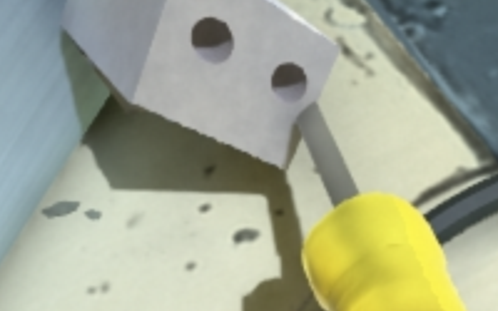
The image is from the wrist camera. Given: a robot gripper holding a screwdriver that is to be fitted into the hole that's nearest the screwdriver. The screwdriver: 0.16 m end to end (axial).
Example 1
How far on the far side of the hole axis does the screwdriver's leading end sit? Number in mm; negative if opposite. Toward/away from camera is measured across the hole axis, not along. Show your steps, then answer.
Leading end at [305, 110], hole at [289, 83]
Gap along the axis ≈ 3.1 mm
Pushed straight in, it lands at [299, 104]
Its miss has a component of 20.2 px to the far side
Scale that way ≈ 4.46 px/mm
Offset = 20.2 / 4.46 = 4.5 mm
Final answer: 4.5
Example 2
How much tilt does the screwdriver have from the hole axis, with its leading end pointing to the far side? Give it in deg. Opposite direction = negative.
3
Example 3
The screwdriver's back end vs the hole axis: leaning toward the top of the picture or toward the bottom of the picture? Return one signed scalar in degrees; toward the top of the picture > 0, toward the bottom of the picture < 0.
-15
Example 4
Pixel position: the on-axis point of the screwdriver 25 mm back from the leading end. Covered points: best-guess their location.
[336, 178]
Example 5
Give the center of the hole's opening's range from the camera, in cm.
18.6 cm
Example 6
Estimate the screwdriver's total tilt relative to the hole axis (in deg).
15
